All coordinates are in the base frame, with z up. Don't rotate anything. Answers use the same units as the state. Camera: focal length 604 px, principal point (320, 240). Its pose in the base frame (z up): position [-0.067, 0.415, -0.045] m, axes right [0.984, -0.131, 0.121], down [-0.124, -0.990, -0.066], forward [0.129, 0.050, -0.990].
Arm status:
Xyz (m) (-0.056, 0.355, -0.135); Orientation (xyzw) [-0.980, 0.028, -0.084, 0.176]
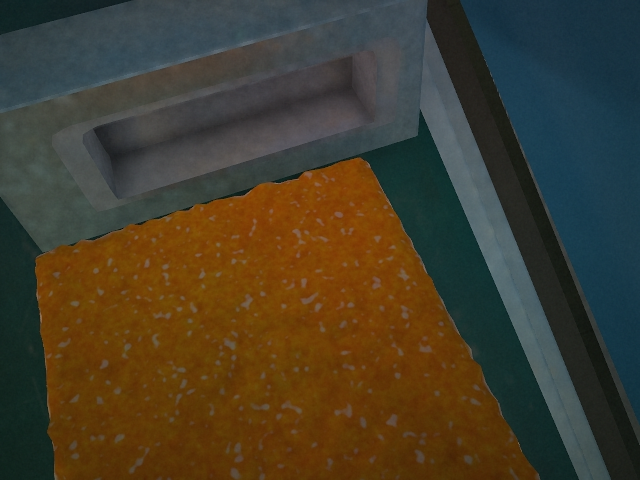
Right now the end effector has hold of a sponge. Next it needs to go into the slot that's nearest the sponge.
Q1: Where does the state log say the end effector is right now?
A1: (-0.056, 0.355, -0.135)
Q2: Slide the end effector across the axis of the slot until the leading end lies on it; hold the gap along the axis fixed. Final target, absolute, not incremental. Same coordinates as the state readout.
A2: (-0.043, 0.358, -0.135)
